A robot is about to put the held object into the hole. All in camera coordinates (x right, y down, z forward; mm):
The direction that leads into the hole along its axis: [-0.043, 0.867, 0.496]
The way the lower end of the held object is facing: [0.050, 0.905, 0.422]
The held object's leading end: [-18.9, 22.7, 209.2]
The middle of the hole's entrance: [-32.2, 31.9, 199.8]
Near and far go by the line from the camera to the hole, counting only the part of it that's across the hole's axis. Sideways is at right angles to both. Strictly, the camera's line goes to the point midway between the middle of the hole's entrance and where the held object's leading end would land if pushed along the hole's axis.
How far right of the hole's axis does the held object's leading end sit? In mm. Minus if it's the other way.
+15
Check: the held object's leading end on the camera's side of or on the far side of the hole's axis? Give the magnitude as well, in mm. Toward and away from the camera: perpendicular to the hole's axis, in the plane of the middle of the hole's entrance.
11 mm to the far side
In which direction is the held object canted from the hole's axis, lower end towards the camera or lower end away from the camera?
towards
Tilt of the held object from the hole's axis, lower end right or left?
right
